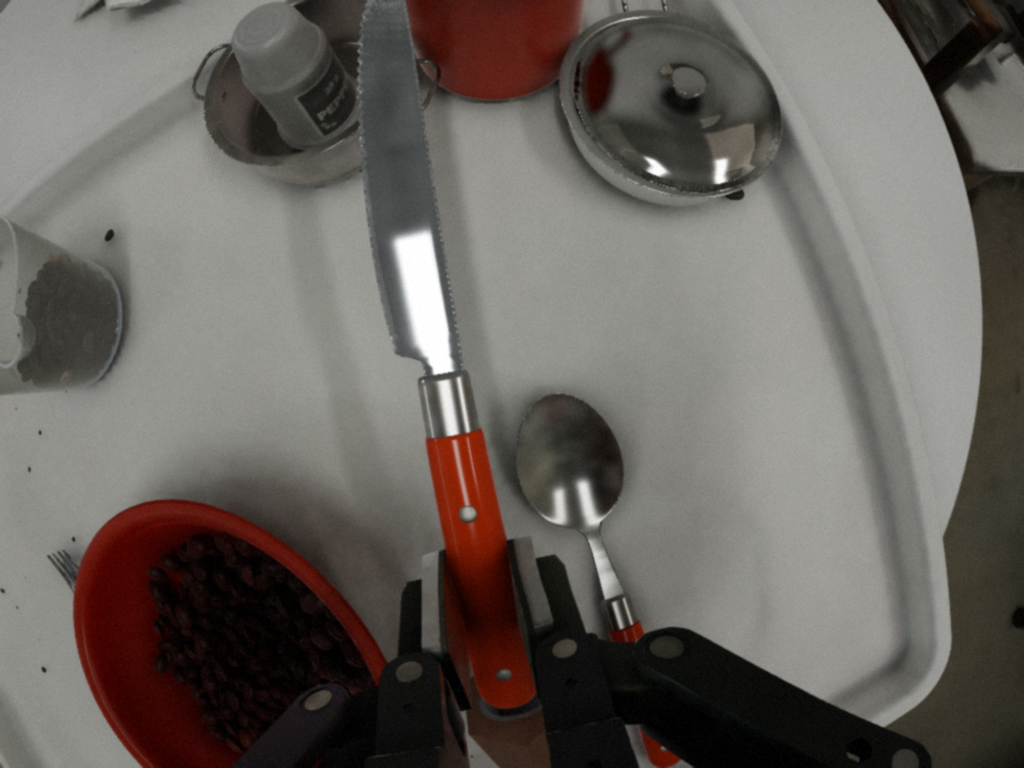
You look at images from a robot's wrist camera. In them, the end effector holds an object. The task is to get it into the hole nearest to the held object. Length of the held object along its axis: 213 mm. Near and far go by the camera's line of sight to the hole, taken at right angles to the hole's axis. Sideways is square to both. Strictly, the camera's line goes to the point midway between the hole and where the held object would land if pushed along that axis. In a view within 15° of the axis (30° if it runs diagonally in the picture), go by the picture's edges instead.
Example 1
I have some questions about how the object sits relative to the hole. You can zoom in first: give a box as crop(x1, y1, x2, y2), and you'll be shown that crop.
crop(320, 438, 650, 768)
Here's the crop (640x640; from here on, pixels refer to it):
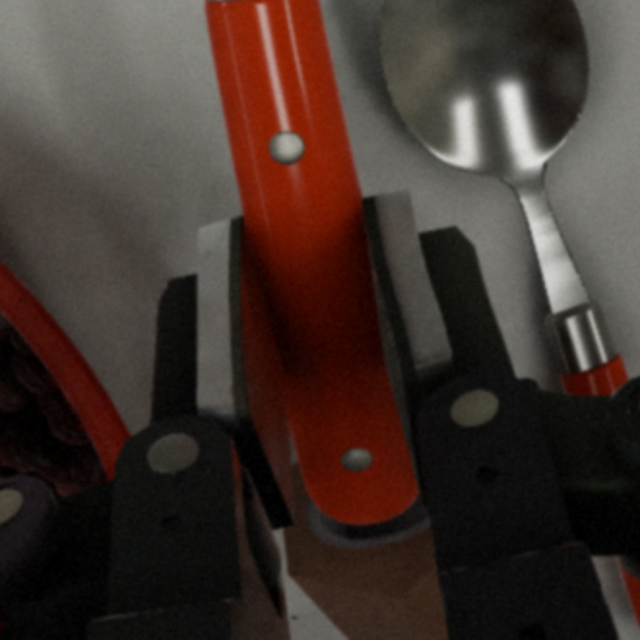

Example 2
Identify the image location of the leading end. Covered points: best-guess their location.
x=373, y=513

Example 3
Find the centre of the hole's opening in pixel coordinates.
x=381, y=496

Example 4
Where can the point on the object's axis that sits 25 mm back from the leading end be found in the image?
x=344, y=392

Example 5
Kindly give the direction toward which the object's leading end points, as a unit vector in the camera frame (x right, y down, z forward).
[0.17, 0.98, 0.14]

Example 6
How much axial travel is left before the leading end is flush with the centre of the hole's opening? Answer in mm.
12 mm

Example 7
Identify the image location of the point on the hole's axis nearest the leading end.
x=360, y=463

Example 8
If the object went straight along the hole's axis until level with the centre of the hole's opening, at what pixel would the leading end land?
x=394, y=544

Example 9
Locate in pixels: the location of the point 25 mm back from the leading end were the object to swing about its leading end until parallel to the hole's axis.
x=319, y=431

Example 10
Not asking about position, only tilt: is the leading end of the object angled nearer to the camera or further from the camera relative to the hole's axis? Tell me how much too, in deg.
nearer, 12.2 degrees

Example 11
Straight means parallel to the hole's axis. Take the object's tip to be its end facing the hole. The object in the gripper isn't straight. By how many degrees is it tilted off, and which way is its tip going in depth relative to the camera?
12.2°, tip toward the camera

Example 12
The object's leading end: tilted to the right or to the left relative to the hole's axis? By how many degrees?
left, 14.2 degrees

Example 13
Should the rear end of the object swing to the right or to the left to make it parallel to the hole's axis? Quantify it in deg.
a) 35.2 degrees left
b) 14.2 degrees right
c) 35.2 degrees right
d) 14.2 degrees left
d

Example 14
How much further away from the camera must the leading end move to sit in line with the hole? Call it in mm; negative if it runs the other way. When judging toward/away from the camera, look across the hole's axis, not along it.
10

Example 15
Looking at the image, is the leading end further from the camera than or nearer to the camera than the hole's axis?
nearer
